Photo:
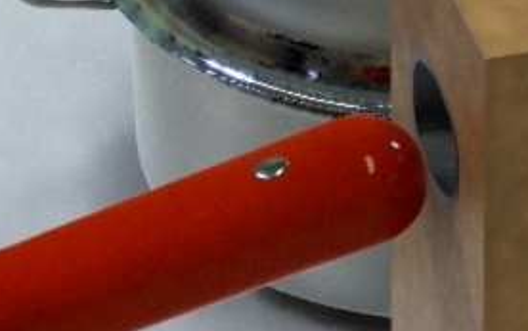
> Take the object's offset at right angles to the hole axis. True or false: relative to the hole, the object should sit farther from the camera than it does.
False
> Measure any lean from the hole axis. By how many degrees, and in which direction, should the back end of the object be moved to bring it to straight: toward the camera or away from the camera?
8°, toward the camera
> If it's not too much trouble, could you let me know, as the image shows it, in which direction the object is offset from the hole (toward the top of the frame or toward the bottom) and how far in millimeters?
Toward the bottom of the frame, 3.1 mm
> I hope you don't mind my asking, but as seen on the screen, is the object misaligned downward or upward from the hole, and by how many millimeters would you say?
Downward, 3.1 mm
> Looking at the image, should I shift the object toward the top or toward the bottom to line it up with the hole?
Shift it toward the top of the image.
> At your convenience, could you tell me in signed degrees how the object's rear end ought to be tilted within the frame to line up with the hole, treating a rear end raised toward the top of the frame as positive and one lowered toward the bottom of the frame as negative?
+12°
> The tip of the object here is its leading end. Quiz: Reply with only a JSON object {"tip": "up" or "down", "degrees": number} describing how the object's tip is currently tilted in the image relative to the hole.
{"tip": "up", "degrees": 12}
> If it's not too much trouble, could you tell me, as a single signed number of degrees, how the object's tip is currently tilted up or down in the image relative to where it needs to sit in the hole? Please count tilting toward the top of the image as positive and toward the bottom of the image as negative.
+12°
